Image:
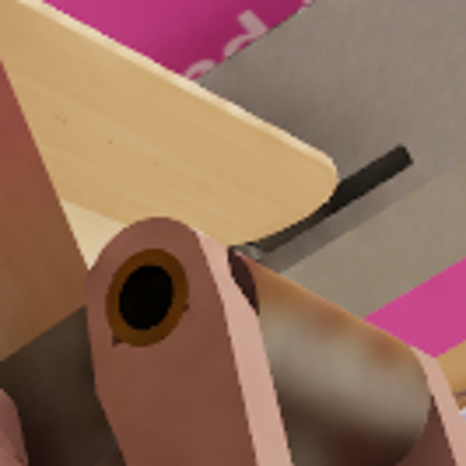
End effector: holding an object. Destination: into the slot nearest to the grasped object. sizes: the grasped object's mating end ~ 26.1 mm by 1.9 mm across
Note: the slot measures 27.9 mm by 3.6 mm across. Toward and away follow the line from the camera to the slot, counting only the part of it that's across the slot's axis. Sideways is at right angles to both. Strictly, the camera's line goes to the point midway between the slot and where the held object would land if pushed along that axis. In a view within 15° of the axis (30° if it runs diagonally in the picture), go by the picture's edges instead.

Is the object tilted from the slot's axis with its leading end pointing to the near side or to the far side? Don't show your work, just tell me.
near side
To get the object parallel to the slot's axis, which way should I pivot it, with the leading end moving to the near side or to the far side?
far side
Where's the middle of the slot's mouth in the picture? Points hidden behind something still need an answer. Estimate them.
[328, 203]
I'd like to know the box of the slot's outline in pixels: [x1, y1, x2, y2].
[244, 142, 415, 262]
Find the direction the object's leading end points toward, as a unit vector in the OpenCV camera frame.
[0.60, 0.36, 0.72]
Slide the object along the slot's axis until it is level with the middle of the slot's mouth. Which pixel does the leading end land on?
[312, 233]
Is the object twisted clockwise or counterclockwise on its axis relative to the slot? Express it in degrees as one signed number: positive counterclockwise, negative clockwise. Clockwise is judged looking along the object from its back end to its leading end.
-7
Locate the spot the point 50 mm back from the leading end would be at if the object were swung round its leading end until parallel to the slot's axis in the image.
[129, 131]
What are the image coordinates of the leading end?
[289, 220]
